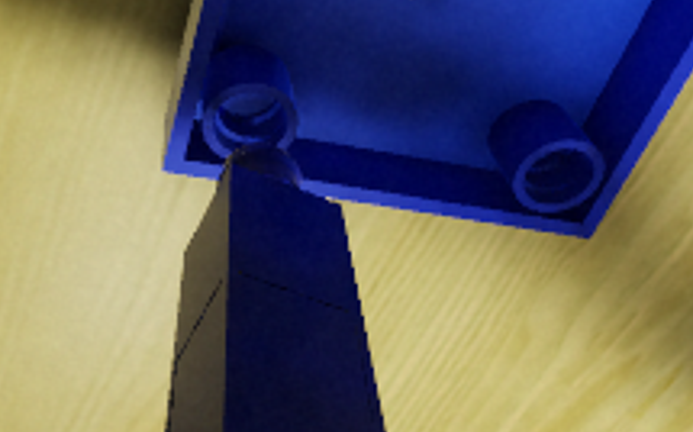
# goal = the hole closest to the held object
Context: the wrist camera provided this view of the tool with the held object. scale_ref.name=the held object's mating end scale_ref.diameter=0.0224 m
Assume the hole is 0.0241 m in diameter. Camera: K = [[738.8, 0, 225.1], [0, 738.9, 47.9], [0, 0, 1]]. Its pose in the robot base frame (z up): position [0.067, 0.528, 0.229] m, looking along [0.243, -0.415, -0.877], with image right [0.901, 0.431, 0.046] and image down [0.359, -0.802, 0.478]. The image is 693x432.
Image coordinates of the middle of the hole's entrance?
[250, 124]
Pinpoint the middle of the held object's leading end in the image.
[259, 171]
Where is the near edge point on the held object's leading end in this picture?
[255, 140]
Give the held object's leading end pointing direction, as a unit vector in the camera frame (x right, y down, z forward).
[0.02, -0.42, 0.91]
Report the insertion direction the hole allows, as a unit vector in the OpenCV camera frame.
[-0.05, -0.48, 0.88]
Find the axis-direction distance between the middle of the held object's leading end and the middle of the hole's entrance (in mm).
34.8
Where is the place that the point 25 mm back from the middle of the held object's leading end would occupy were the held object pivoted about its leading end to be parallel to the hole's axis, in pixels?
[267, 234]
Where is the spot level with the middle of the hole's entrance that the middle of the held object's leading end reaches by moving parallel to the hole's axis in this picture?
[249, 103]
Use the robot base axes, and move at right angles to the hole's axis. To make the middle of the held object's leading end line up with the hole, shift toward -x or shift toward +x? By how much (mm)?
3.7 mm +x
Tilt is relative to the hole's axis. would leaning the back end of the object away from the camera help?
yes
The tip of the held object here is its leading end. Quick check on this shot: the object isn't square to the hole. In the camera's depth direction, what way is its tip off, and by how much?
Away from the camera, 4°
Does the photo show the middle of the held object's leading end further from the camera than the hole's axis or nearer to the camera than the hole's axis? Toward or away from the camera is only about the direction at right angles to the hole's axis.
Nearer
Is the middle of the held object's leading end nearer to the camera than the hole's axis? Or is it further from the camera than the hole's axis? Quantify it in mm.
8.0 mm nearer
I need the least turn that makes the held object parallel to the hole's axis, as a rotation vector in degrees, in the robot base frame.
[2, 5, 0]
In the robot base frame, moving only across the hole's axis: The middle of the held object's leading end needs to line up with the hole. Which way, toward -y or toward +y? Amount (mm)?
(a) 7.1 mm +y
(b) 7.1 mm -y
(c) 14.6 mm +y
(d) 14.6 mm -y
b
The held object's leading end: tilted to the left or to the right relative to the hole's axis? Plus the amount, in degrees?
3° right
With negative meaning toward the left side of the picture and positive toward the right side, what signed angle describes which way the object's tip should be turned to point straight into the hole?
-3°
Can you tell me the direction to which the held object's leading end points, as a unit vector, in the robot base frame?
[0.09, -0.03, -1.00]
